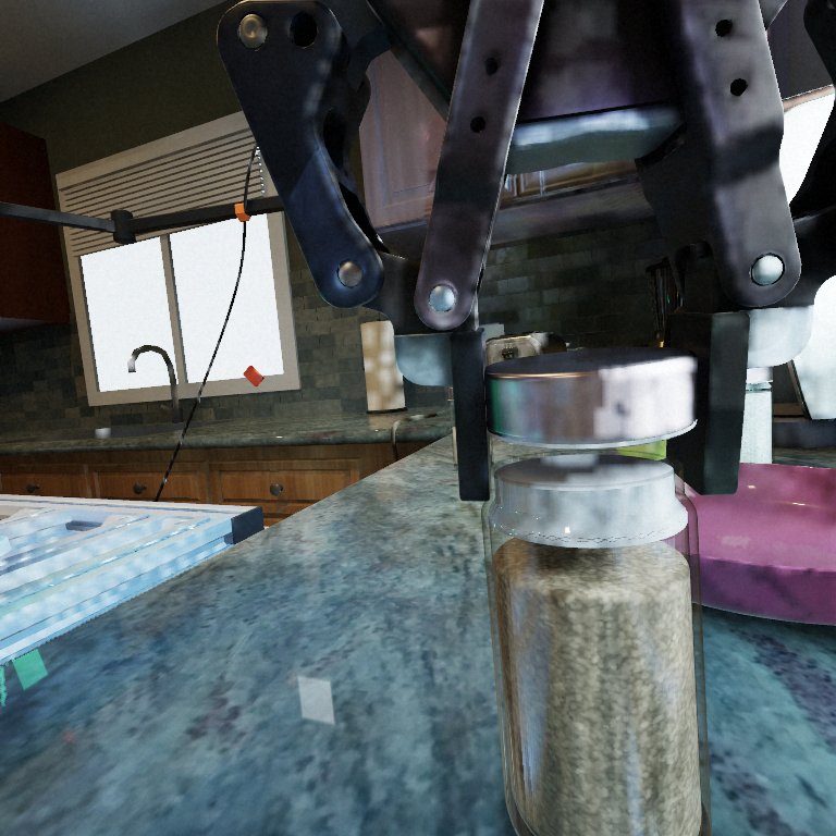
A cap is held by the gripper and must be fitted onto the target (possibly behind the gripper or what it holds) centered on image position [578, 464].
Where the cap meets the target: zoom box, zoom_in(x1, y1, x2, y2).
zoom_in(426, 230, 836, 640)
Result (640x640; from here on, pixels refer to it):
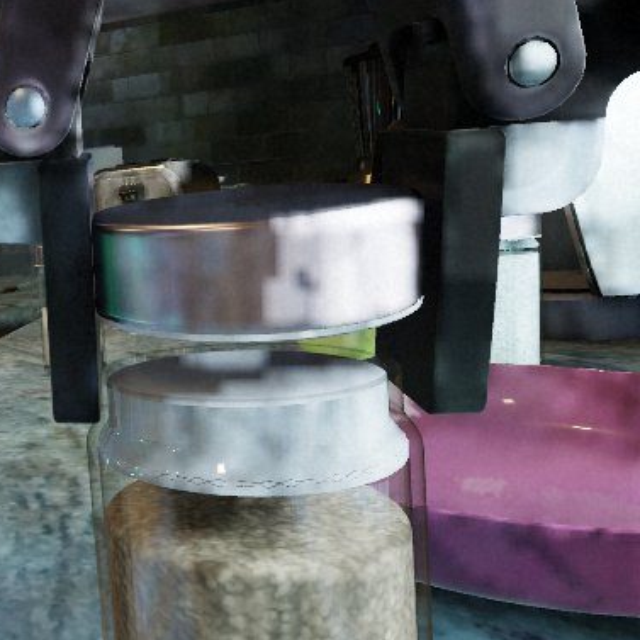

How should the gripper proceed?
Swing the cap's tail end 7° away from the viewer, pivoting on its leading end. Move the cap 1.4 mm to the left and 5.2 mm toward the viewer. Then guide it straight on.
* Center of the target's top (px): [238, 366]
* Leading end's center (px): [245, 300]
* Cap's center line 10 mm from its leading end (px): [242, 232]
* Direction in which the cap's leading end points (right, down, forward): [0.11, 0.97, 0.19]

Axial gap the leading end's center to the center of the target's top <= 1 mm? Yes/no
No
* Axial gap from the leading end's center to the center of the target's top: 8.5 mm
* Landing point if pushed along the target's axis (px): [248, 358]
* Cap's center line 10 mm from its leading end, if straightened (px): [242, 232]
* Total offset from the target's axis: 5.4 mm
